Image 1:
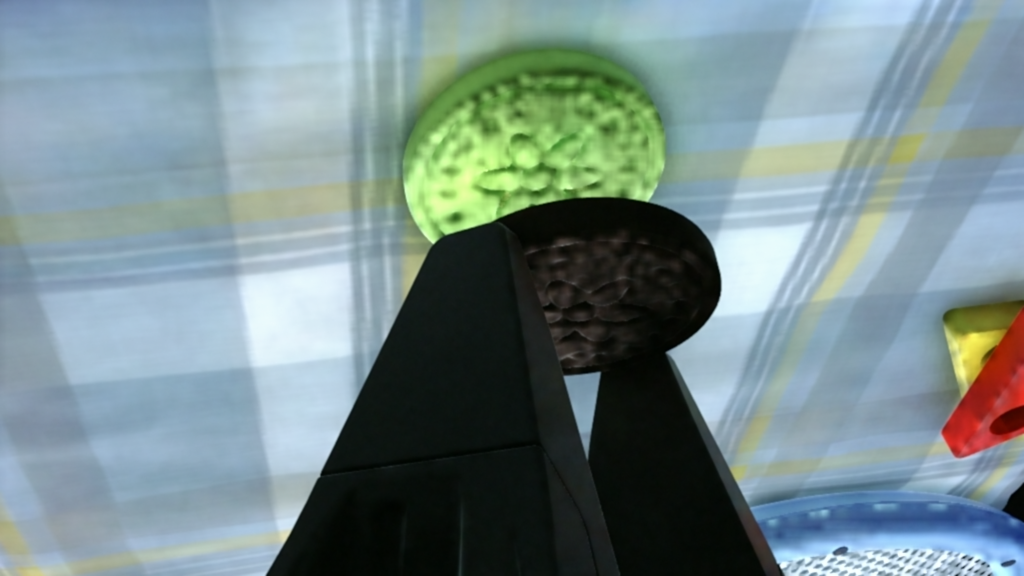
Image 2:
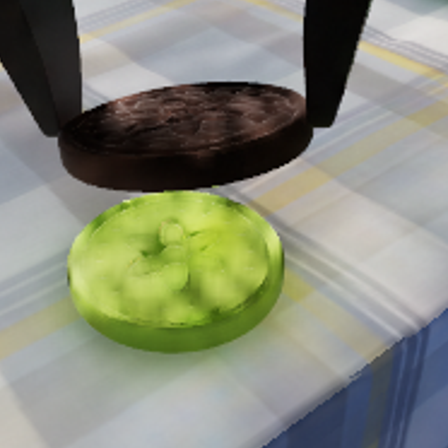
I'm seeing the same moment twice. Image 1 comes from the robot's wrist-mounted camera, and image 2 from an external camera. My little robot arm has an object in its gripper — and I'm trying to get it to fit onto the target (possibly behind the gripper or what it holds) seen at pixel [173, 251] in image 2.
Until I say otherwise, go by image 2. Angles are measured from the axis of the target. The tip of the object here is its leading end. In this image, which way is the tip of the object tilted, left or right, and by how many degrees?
Right, 5 degrees
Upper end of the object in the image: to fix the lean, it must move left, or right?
right
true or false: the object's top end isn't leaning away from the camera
false
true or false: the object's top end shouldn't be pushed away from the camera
true
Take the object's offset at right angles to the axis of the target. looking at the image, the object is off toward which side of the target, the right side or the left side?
the right side
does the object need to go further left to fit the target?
yes
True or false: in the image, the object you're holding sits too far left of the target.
False
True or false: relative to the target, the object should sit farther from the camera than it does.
True
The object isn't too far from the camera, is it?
No, it isn't.
